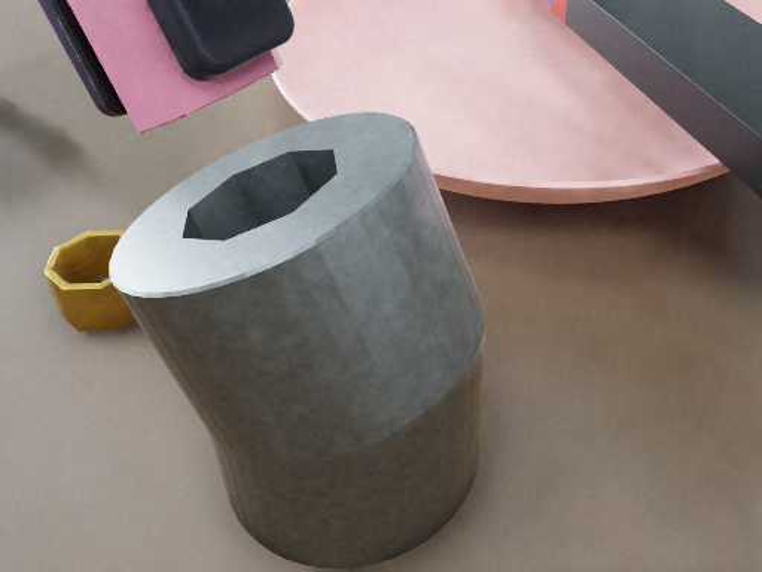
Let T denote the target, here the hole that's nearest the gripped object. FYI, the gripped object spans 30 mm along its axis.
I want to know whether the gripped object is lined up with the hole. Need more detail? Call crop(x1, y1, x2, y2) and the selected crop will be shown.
crop(90, 50, 410, 370)
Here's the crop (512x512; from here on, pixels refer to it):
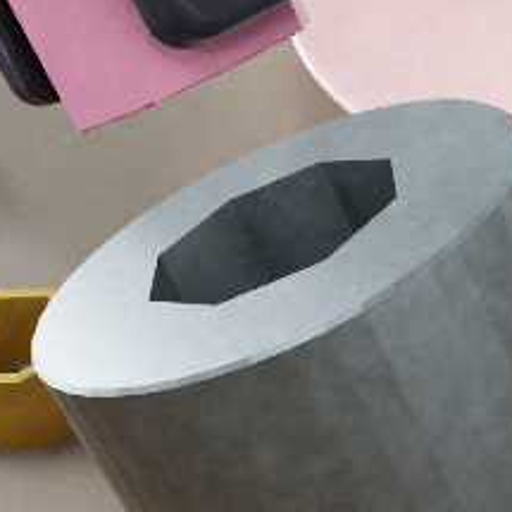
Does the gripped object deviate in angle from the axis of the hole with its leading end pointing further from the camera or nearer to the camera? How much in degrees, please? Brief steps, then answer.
If it were straight, the gripped object would be seen about 77° from end-on
It's seen about 87° from end-on
Its tail end leans 87 - 77 = 10° further from the camera, so its leading end points nearer to the camera
Answer: Nearer, 10°
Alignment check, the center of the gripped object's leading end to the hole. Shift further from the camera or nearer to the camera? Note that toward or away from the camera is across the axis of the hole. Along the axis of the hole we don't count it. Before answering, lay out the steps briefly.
Leading end at (198,76), hole at (272,227)
Gap along the axis ≈ 19.3 mm
Pushed straight in, it lands at (270,218)
Its miss has a component of 8.9 px further from the camera
Scale that way ≈ 2.81 px/mm
Offset = 8.9 / 2.81 = 3.2 mm
Answer: Nearer
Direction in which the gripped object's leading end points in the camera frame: [0.40, 0.86, 0.32]
